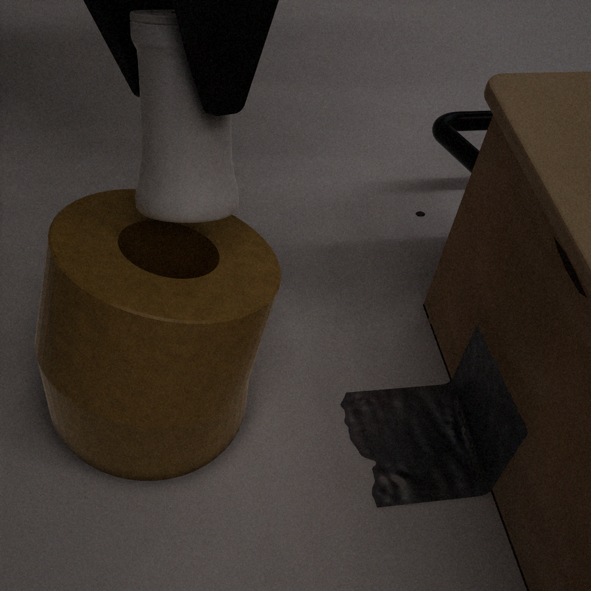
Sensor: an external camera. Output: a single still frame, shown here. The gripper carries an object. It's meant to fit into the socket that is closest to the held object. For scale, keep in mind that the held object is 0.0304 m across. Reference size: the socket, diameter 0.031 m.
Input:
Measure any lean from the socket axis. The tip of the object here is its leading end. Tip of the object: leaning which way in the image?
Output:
Right
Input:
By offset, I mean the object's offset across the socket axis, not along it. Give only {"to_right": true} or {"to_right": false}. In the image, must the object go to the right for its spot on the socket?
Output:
{"to_right": false}
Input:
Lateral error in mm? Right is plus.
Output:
2.6 mm
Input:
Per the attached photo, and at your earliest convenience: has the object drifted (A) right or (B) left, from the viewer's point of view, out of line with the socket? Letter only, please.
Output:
A
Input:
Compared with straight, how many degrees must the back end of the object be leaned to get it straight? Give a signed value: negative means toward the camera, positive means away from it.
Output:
-12.5°
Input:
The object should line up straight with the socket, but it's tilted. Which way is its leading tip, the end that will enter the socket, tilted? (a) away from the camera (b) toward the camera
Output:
b
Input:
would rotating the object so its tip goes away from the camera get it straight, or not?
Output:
yes
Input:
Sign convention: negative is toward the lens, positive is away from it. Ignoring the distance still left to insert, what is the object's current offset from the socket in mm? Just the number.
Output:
2.7
